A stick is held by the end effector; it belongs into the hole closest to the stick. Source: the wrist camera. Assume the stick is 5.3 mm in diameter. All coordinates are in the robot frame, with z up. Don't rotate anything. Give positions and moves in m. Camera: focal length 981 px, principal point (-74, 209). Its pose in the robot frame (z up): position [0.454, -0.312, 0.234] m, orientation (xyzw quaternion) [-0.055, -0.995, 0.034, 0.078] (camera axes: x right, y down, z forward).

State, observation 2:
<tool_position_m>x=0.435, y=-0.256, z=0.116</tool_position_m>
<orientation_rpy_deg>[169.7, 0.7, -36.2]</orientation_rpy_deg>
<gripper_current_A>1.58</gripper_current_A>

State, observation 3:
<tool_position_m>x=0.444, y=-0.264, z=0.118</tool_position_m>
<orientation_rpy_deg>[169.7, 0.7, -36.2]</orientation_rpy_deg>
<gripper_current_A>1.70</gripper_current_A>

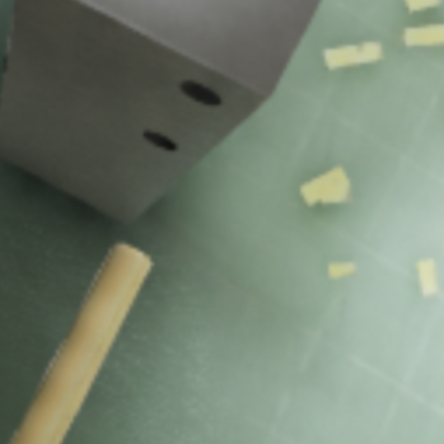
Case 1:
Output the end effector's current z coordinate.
0.118

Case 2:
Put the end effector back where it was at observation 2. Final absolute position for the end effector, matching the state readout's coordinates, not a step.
x=0.435, y=-0.256, z=0.116
